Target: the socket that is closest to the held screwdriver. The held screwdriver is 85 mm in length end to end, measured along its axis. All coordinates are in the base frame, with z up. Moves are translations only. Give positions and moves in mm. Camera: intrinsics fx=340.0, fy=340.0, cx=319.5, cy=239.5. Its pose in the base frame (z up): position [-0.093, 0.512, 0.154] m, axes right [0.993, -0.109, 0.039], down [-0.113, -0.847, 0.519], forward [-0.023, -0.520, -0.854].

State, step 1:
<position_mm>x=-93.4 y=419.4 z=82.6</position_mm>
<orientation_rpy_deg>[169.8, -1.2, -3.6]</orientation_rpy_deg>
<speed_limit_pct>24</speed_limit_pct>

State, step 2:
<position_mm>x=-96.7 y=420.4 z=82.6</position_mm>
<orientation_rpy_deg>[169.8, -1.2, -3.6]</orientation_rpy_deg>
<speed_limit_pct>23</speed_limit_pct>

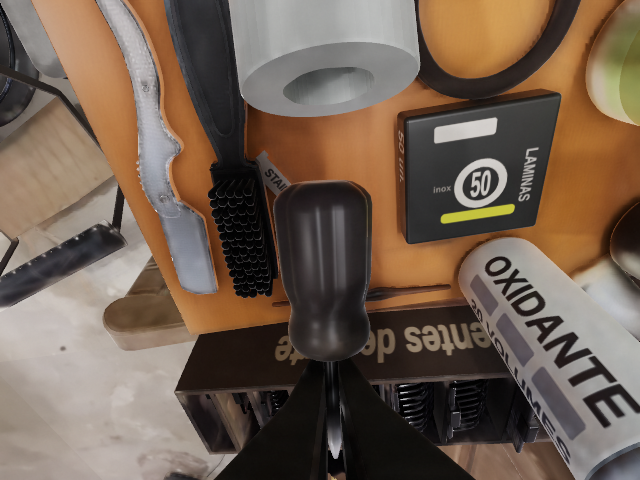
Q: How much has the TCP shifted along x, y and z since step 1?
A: x=-3.3 y=1.0 z=0.0
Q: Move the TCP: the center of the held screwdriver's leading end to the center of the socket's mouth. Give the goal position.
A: x=-91.5 y=438.8 z=60.0
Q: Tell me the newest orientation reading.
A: [169.8, -1.2, -3.6]
